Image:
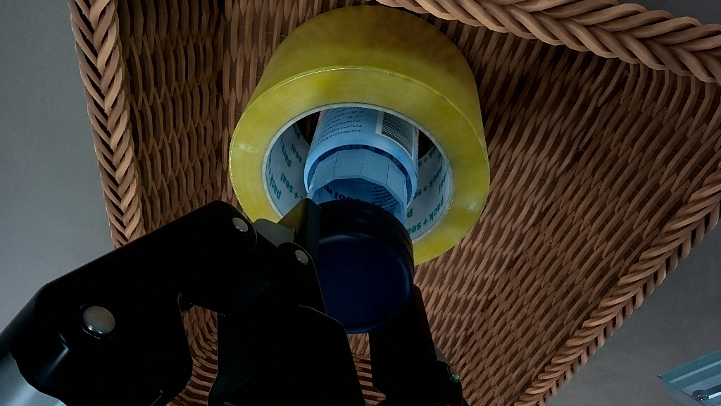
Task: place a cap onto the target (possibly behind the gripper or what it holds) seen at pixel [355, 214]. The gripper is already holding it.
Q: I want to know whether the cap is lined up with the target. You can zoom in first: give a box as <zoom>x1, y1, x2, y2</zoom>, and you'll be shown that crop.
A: <zoom>260, 120, 450, 310</zoom>
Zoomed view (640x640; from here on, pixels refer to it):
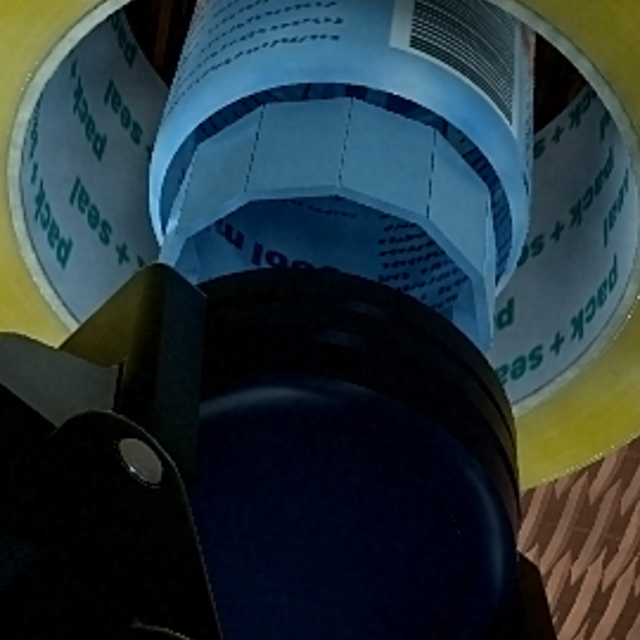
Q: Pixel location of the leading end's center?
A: x=304, y=442
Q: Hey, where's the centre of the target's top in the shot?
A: x=320, y=319
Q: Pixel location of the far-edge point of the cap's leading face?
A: x=279, y=597
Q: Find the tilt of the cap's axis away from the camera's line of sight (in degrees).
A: 38
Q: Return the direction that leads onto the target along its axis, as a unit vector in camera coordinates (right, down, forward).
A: [0.10, -0.66, 0.75]
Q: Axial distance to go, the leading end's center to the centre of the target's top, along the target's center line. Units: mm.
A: 19.2 mm
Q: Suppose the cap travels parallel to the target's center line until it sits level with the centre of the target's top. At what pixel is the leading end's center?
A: x=322, y=320
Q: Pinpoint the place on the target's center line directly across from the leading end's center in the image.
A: x=301, y=441
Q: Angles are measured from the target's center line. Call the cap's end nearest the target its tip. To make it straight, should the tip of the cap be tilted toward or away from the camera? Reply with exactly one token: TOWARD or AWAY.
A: TOWARD
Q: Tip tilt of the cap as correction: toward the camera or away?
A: As correction, the tip should be tilted 9° toward the camera.
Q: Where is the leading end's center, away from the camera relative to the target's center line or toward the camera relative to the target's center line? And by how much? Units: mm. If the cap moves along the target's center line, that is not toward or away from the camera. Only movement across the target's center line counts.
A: 0.1 mm away
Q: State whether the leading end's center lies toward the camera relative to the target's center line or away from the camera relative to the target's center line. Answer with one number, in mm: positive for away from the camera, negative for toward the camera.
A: 0.1
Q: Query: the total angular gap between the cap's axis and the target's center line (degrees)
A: 9
